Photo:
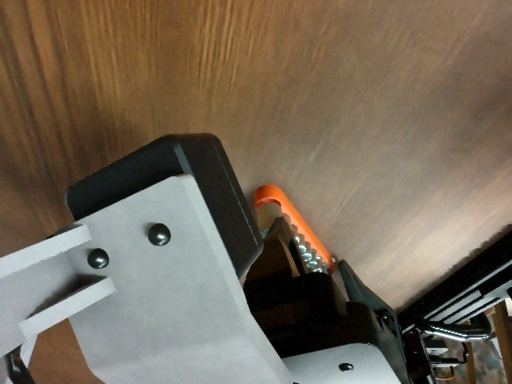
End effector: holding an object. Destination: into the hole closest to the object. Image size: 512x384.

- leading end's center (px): (269, 209)
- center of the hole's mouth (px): (268, 206)
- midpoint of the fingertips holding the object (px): (272, 229)
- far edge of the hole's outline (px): (269, 214)
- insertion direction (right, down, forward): [-0.04, -0.74, 0.67]
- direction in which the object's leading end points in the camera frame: [-0.05, -0.72, 0.70]
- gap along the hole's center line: 2.8 mm
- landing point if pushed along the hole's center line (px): (268, 206)
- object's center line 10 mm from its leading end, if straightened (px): (270, 222)
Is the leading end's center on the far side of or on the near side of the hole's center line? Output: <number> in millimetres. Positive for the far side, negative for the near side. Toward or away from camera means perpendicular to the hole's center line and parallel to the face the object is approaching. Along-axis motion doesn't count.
0.0
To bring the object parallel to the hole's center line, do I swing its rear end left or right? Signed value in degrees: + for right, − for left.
0
